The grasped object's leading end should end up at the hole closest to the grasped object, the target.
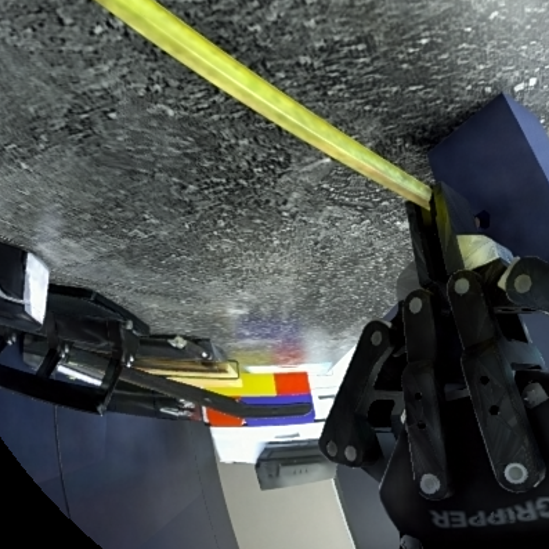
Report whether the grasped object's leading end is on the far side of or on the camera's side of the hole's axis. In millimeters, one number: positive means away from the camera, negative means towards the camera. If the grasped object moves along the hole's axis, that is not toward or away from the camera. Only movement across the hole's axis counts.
0.2

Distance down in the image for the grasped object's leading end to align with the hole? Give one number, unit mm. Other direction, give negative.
-2.4

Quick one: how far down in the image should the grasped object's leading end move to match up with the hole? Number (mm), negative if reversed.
-2.4

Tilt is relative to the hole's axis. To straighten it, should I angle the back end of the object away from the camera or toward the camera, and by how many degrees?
Away from the camera, 7.1 degrees

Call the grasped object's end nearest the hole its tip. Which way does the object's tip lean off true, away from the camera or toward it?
Away
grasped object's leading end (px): (474, 224)
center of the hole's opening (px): (481, 220)
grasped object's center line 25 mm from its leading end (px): (445, 208)
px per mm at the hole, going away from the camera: 1.7
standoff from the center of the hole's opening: 4.1 mm
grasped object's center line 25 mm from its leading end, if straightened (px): (437, 215)
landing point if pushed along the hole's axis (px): (479, 225)
